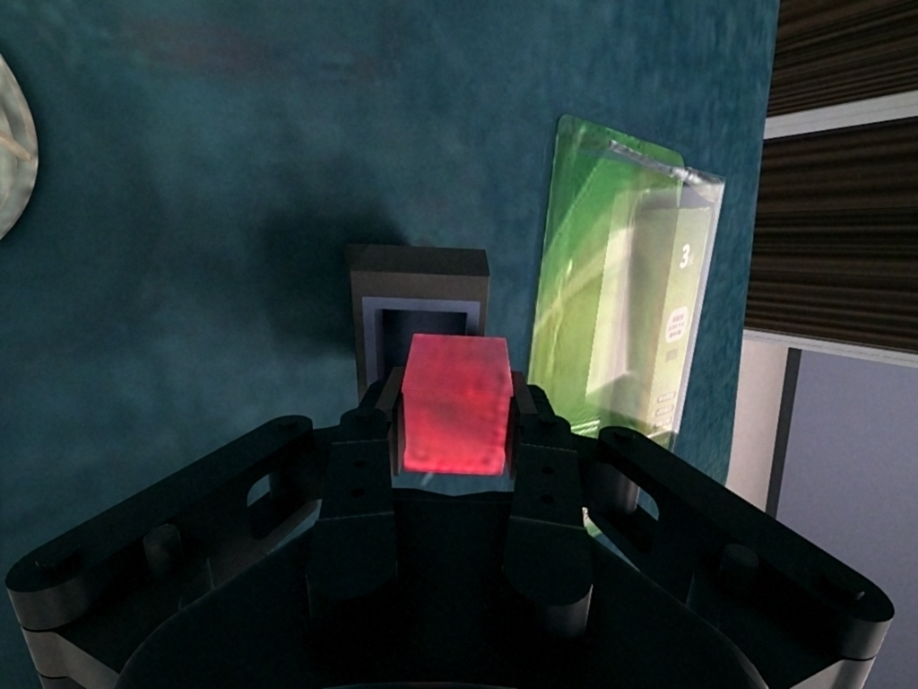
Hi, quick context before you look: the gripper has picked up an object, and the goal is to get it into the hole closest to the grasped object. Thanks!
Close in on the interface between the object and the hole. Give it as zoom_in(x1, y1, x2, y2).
zoom_in(250, 200, 570, 520)
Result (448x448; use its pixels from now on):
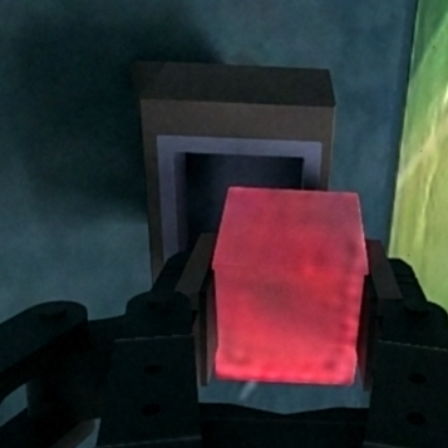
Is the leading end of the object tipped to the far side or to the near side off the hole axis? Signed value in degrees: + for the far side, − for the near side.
-6
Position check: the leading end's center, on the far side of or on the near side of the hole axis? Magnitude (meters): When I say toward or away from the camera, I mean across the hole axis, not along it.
Far side, 0.0047 m
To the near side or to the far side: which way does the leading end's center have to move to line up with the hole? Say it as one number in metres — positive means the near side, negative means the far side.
0.0047
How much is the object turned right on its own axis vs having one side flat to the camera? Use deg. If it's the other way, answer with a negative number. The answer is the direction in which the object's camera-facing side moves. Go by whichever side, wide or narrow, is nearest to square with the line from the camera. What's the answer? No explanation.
1
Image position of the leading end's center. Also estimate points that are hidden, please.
[290, 244]
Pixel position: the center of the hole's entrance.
[239, 215]
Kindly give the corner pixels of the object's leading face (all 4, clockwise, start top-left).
[228, 186], [357, 192], [345, 297], [230, 291]
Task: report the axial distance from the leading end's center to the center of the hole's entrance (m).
0.0053 m
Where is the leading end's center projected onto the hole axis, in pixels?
[237, 224]
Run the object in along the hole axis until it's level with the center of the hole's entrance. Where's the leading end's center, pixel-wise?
[290, 235]
